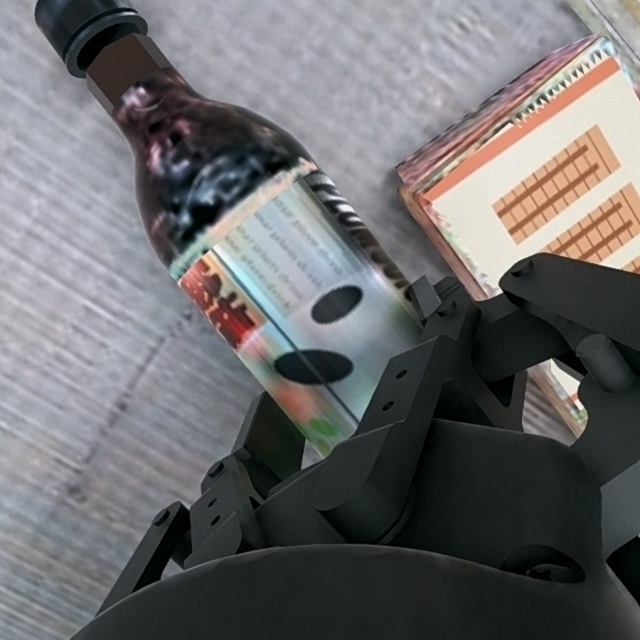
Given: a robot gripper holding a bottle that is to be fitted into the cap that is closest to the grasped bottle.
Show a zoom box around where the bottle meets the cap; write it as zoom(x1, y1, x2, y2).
zoom(30, 0, 400, 370)
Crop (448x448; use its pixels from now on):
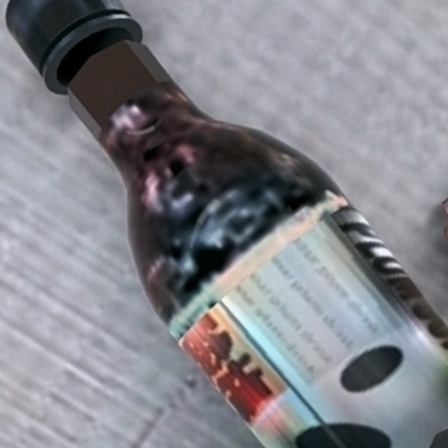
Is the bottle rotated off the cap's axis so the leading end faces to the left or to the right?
left
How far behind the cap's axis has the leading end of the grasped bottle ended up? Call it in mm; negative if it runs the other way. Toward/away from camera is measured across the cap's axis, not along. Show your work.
Leading end at (107, 75), cap at (95, 58)
Gap along the axis ≈ 11.4 mm
Pushed straight in, it lands at (79, 36)
Its miss has a component of 27.6 px toward the viewer
Scale that way ≈ 1.92 px/mm
Offset = 27.6 / 1.92 = 14.4 mm
Answer: -14.4
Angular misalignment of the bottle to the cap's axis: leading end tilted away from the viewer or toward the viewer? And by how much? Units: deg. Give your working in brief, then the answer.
If it were straight, the bottle would be seen about 67° from end-on
It's seen about 66° from end-on
Its rear end leans 67 - 66 = 1° toward the viewer, so its leading end points away from the viewer
Answer: away, 1 degree
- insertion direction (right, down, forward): [-0.56, -0.81, -0.18]
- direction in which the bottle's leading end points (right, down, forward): [-0.62, -0.77, -0.15]
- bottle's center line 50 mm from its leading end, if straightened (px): (223, 239)
